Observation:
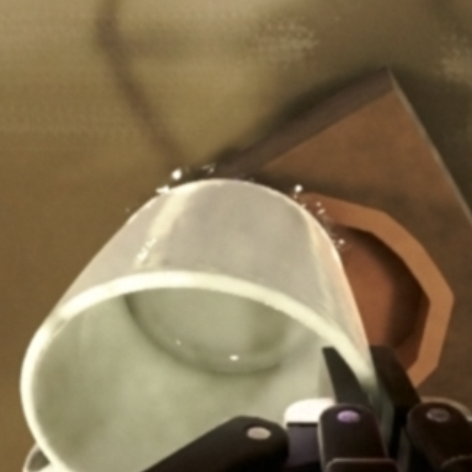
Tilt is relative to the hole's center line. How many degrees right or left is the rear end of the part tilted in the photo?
4.2° right.
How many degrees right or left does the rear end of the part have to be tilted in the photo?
4.2° left.
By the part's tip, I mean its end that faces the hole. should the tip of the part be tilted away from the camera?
yes
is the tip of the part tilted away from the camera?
no
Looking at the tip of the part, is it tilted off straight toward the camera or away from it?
Toward
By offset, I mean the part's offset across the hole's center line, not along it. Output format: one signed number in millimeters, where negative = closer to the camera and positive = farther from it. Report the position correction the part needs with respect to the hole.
15.2
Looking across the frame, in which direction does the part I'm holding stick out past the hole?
To the left.
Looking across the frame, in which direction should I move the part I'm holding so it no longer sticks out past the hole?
To the right.
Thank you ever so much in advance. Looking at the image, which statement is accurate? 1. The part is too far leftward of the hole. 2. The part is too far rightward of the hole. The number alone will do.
1
